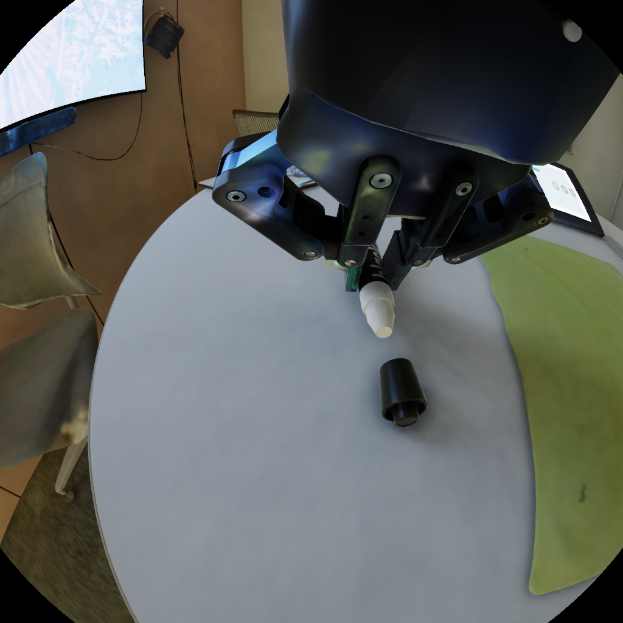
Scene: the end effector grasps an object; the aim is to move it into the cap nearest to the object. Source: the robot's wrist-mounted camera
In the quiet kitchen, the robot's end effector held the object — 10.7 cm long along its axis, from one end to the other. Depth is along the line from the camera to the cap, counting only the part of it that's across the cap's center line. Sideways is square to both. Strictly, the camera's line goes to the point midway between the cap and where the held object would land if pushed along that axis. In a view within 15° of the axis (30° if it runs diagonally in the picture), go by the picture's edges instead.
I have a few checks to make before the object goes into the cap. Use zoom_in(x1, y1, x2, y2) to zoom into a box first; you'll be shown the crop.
zoom_in(320, 260, 480, 420)
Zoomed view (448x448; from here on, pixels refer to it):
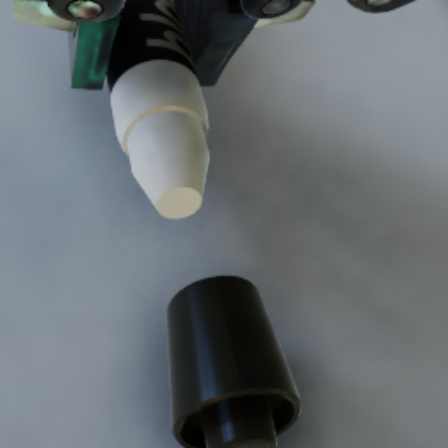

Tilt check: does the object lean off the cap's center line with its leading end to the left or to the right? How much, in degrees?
1° left

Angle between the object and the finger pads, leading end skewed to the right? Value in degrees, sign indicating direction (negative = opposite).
0

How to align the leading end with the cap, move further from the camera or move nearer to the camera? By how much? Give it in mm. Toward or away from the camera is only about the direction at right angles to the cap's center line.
9.2 mm further

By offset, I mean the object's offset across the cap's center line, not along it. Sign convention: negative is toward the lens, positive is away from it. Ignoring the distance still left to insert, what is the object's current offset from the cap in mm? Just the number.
-9.2

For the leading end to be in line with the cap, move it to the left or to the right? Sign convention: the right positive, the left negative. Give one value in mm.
1.7

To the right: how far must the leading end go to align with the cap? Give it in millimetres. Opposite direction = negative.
1.7

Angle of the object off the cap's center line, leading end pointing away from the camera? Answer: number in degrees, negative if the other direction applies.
2

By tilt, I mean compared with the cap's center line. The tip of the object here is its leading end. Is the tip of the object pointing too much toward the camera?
No
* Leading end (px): [179, 203]
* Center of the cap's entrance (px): [213, 305]
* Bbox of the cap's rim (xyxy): [170, 277, 255, 330]
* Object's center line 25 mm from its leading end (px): [158, 107]
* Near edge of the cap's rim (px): [207, 279]
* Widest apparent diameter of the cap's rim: 87 px
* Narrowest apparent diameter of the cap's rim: 50 px
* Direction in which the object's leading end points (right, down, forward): [-0.03, 0.69, -0.73]
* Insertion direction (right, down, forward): [-0.02, 0.66, -0.75]
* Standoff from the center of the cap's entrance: 15.9 mm
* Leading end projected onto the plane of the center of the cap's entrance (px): [195, 275]
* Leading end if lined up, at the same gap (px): [196, 234]
